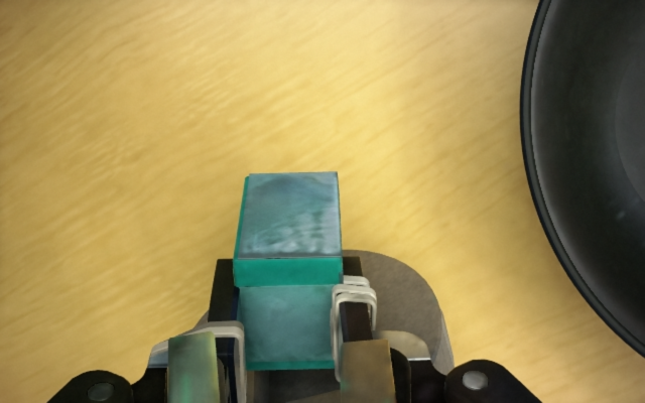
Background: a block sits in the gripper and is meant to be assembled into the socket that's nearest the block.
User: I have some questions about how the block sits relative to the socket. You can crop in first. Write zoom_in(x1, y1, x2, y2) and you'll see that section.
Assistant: zoom_in(120, 73, 450, 403)
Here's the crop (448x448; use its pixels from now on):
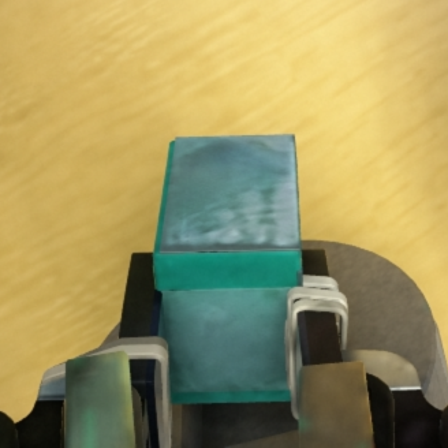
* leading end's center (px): (238, 337)
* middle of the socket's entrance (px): (248, 362)
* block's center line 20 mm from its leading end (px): (234, 261)
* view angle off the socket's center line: 47.5°
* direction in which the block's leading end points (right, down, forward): [0.03, 0.84, 0.54]
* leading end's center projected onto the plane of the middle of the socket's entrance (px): (249, 362)
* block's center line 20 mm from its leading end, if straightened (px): (208, 266)

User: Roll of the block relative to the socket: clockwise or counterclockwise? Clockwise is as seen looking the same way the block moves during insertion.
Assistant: clockwise

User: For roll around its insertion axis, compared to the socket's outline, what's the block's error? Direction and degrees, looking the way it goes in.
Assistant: Clockwise 2.3°

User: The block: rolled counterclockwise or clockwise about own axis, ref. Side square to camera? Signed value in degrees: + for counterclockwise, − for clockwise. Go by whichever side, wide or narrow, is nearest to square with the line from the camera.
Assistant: -3.5

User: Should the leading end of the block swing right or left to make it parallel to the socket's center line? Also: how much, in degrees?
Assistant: 15.0° right

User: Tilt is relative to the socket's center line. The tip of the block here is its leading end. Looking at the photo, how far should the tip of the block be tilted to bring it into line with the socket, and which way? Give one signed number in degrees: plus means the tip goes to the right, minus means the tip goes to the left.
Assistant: 15.0°
